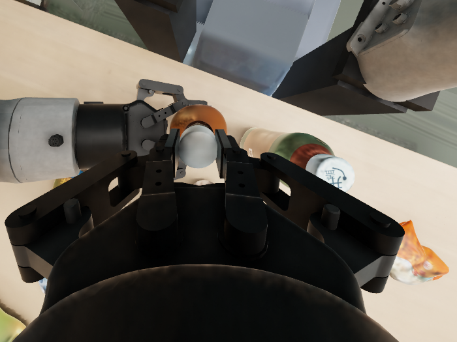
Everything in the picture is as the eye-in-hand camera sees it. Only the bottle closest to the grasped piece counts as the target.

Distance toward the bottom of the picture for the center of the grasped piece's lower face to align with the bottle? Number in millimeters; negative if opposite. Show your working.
Leading end at [197, 142], bottle at [198, 137]
Gap along the axis ≈ 5.9 mm
Pushed straight on, it lands at [197, 141]
Its miss has a component of 4.0 px toward the bottom of the picture
Scale that way ≈ 1.18 px/mm
Offset = 4.0 / 1.18 = 3.4 mm
Final answer: -3.4
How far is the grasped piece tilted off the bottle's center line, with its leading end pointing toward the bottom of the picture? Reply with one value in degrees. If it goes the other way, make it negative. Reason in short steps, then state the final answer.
Leading end at [197, 142]
10 mm back along its center line: [197, 147]
If it were straight, that would be at [197, 143]
The difference has a component of 3.6 px toward the bottom of the picture
At about 1.31 px/mm, that's 3.6 / 1.31 = 2.7 mm
Its tail end leans asin(2.7 / 10) = 16° that way, so its leading end points toward the top of the picture
Final answer: -16
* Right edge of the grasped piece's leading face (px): [215, 142]
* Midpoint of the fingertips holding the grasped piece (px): [197, 143]
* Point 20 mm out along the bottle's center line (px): [198, 139]
